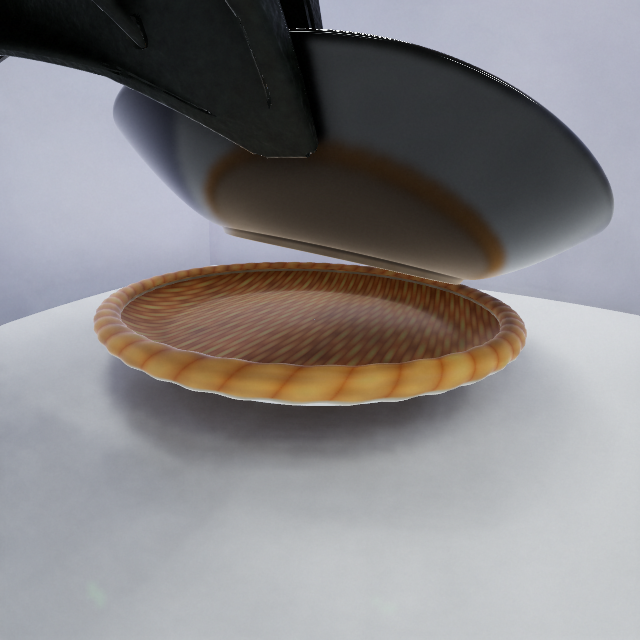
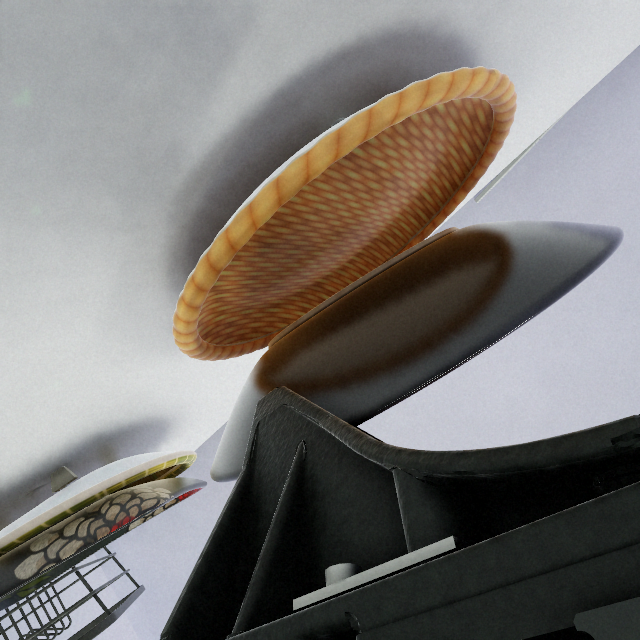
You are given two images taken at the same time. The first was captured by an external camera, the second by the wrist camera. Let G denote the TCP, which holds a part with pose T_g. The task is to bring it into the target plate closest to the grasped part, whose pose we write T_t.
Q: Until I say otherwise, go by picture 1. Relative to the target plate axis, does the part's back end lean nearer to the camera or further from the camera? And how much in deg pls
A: further, 3°

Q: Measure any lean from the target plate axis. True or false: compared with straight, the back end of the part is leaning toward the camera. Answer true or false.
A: false
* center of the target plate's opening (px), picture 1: (312, 285)
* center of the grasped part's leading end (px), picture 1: (342, 255)
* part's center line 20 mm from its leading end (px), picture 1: (352, 211)
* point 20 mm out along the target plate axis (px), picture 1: (314, 240)
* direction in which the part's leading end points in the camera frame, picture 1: [-0.20, 0.95, 0.23]
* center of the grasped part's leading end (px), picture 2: (359, 288)
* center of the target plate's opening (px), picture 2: (353, 250)
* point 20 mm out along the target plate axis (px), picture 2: (379, 283)
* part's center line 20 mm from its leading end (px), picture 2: (381, 323)
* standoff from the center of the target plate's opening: 0.0139 m
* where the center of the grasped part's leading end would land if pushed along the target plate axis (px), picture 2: (342, 265)
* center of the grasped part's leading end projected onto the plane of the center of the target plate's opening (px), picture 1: (341, 286)
